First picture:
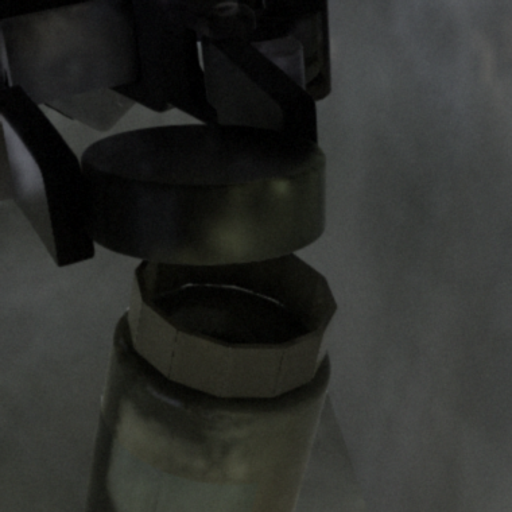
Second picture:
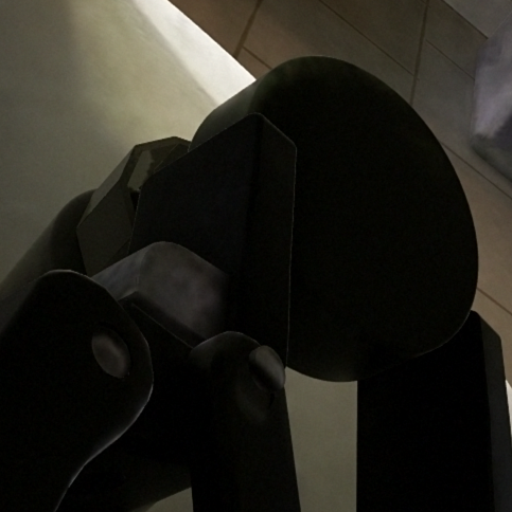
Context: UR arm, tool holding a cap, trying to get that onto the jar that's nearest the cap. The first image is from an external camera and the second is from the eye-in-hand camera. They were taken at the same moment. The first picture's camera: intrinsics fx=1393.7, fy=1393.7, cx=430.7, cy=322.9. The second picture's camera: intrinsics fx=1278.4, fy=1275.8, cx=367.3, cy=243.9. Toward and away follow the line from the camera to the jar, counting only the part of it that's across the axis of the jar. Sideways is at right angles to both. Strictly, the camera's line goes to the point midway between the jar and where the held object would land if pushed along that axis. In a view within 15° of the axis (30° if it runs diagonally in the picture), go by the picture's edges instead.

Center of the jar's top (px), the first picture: (237, 288)
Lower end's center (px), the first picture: (207, 226)
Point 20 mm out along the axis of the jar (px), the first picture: (256, 198)
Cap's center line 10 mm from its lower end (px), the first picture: (205, 175)
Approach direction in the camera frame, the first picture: [-0.24, 0.80, 0.54]
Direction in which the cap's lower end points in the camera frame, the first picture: [-0.04, 0.93, 0.38]
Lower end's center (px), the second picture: (303, 236)
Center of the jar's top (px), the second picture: (230, 235)
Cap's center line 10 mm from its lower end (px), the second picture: (351, 210)
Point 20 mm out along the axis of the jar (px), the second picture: (312, 149)
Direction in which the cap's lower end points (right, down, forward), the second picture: [-0.69, 0.36, 0.63]
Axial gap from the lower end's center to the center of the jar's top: 10.4 mm
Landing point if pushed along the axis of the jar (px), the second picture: (260, 279)
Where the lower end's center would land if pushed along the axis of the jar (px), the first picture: (198, 272)
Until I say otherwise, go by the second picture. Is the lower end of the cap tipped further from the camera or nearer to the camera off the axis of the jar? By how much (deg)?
Further, 12°
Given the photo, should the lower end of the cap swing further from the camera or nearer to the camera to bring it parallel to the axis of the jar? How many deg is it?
Nearer, 12°
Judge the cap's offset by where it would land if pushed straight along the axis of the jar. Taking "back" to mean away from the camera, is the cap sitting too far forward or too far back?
too far forward
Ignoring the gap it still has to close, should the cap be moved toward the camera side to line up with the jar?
No
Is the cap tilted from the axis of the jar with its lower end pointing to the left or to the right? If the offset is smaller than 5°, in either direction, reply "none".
Left
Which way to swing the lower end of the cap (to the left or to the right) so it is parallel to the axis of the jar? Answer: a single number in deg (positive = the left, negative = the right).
-11
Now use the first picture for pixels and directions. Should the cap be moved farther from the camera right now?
No
